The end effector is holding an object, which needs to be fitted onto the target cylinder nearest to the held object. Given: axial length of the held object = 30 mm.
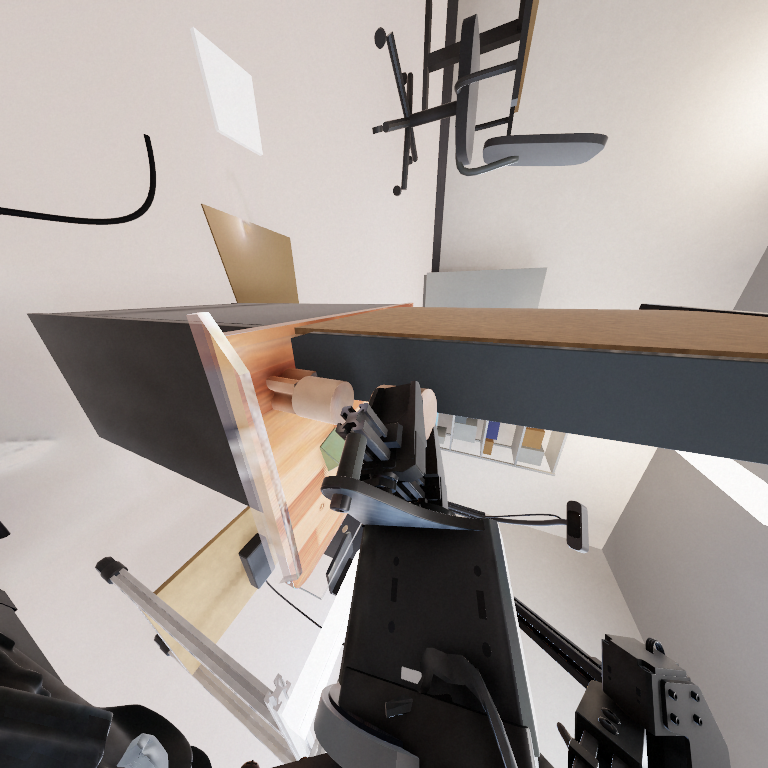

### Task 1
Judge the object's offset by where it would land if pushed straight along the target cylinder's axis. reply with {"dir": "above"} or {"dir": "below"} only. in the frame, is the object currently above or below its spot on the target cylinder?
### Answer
{"dir": "above"}

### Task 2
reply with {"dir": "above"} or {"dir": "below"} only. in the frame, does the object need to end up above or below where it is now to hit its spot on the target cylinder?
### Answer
{"dir": "below"}

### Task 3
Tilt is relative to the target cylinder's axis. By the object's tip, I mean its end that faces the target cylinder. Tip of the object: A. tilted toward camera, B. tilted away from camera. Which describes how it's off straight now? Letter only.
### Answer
B

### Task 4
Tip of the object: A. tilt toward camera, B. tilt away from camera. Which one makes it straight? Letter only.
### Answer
A
